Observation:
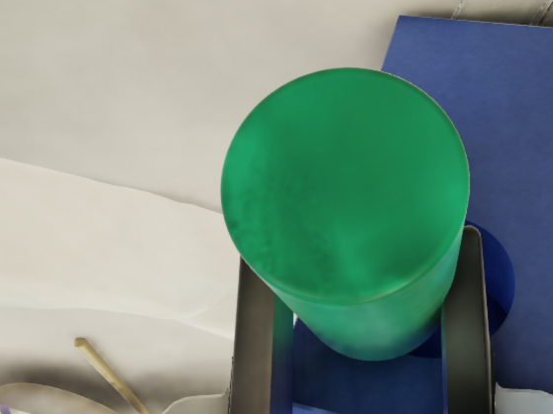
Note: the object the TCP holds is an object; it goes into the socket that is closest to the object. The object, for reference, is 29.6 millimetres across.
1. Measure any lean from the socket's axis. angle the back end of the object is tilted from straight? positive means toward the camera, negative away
+14°
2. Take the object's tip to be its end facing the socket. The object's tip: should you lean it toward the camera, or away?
toward
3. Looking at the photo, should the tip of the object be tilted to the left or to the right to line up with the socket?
To the right.
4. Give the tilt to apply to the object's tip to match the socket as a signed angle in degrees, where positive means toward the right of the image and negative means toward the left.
+2°
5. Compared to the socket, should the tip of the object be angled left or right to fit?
Right.
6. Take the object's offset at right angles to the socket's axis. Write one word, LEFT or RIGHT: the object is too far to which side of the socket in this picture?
LEFT
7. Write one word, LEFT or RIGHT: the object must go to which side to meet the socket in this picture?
RIGHT
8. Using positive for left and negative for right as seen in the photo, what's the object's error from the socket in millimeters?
+11.5 mm
